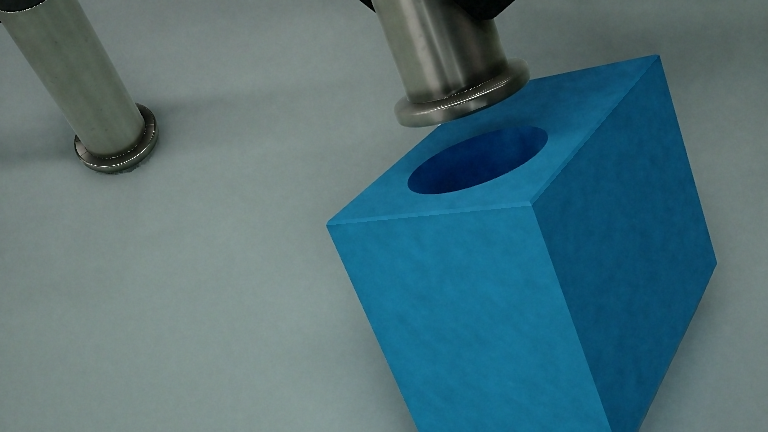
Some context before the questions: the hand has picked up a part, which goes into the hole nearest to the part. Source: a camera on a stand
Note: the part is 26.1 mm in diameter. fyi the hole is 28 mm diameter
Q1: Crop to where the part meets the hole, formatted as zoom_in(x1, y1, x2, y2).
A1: zoom_in(320, 0, 640, 320)
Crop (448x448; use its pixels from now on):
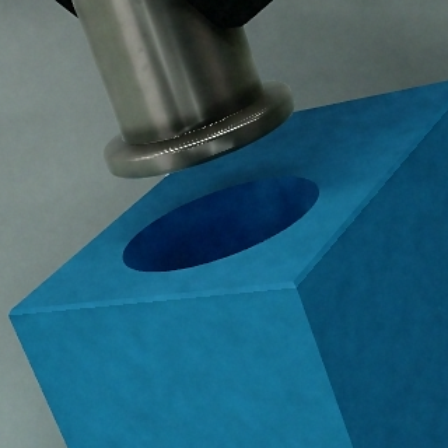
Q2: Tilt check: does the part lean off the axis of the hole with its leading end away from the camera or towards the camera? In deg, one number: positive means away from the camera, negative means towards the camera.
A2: -1.0
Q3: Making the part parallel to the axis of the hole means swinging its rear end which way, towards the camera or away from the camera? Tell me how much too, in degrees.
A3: 1.0 degrees towards
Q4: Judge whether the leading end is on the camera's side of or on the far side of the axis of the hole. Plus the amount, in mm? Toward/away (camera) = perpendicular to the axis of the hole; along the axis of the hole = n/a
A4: 1.0 mm to the far side
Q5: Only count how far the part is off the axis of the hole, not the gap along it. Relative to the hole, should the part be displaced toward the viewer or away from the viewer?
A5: Toward the viewer
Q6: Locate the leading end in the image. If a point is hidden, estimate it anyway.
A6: (201, 139)
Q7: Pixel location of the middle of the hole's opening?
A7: (218, 222)
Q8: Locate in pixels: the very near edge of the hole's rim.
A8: (230, 255)
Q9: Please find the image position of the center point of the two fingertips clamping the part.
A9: (138, 14)
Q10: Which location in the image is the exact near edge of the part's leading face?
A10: (210, 162)
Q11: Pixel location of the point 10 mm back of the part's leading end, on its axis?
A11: (176, 68)
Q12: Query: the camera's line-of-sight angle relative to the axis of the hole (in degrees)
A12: 71.7
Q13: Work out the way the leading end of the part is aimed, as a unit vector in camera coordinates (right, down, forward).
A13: [0.35, 0.88, 0.32]
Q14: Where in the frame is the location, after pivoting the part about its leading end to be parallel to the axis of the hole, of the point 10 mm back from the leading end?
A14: (175, 69)
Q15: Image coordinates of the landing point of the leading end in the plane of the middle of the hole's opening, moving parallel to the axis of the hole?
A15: (229, 216)
